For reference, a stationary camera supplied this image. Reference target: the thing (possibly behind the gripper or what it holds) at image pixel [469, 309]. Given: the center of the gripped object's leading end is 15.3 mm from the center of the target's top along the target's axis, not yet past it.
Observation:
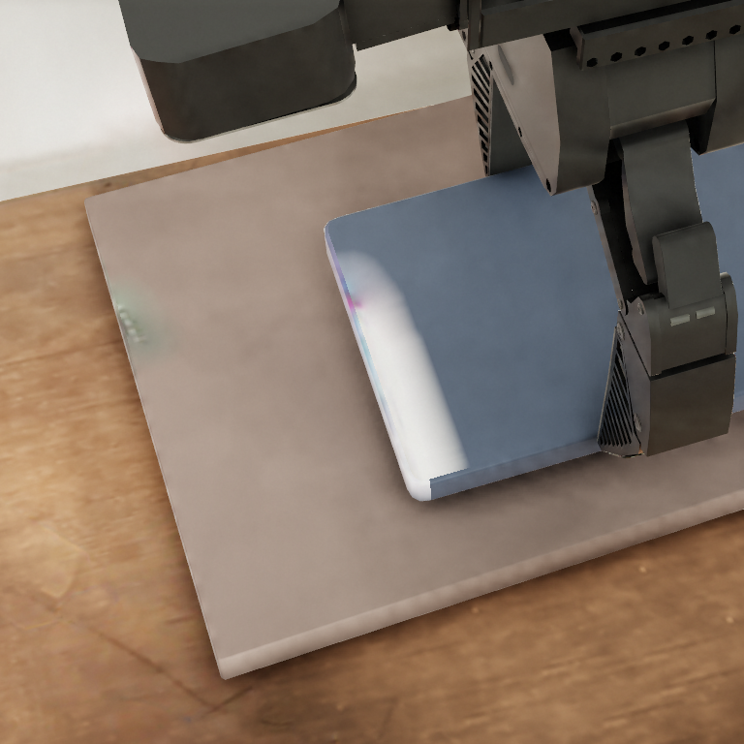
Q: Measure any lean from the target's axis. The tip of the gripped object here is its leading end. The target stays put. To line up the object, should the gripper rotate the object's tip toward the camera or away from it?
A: Rotate the tip 9° toward the camera.
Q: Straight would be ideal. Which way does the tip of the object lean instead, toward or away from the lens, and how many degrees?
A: Away from the lens, 9°
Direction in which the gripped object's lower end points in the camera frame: [0.05, 0.50, 0.87]
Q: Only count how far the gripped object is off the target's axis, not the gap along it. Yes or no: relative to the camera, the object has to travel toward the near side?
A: No
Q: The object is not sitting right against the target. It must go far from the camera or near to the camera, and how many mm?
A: Far from the camera, by 10.1 mm.
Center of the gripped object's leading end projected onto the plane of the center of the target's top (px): [580, 337]
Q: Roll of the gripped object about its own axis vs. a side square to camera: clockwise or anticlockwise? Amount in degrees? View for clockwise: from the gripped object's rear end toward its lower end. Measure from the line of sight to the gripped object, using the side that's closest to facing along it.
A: Anticlockwise, 25 degrees
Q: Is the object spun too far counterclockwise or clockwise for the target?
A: Clockwise
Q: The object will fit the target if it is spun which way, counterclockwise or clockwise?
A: counterclockwise
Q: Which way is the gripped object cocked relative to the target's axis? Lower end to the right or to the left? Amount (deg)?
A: 0 degrees
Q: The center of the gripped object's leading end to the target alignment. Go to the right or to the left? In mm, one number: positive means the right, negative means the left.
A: -38.1
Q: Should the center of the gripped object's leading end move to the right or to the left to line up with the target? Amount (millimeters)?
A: Left, 38.1 mm
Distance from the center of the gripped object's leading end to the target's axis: 39.4 mm
